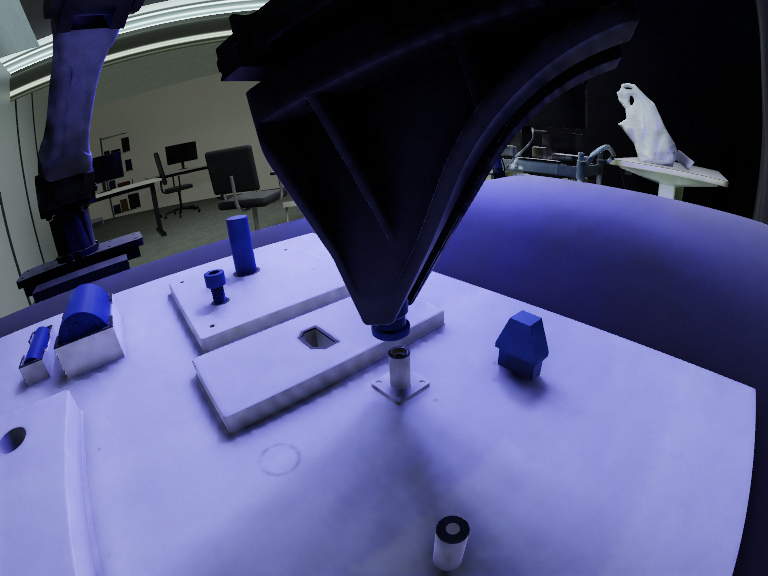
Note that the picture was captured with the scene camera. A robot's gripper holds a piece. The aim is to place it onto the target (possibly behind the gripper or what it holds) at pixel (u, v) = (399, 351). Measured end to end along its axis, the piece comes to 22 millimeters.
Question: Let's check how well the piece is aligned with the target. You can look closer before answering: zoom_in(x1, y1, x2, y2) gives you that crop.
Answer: zoom_in(330, 290, 430, 390)
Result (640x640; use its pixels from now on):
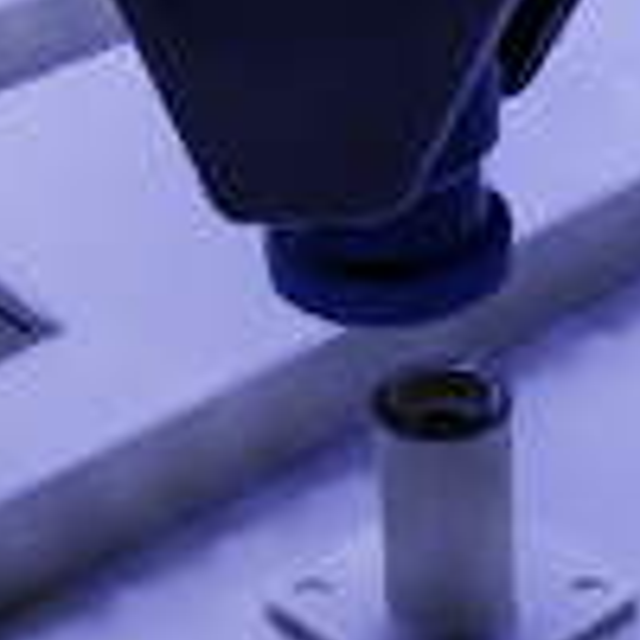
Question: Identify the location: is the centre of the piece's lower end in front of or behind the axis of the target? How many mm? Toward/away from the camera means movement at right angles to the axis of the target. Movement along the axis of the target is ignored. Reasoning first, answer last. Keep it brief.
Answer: Leading end at (391, 266), target at (442, 395)
Gap along the axis ≈ 7.2 mm
Pushed straight on, it lands at (396, 368)
Its miss has a component of 29.0 px away from the viewer
Scale that way ≈ 9.19 px/mm
Offset = 29.0 / 9.19 = 3.2 mm
Answer: behind, 3.2 mm
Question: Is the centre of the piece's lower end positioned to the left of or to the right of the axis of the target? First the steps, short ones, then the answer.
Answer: Leading end at (391, 266), target at (442, 395)
Gap along the axis ≈ 7.2 mm
Pushed straight on, it lands at (396, 368)
Its miss has a component of 43.9 px to the left
Scale that way ≈ 16.66 px/mm
Offset = 43.9 / 16.66 = 2.6 mm
Answer: left
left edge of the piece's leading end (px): (267, 274)
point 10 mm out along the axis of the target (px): (435, 251)
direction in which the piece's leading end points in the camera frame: [0.07, 0.91, 0.42]
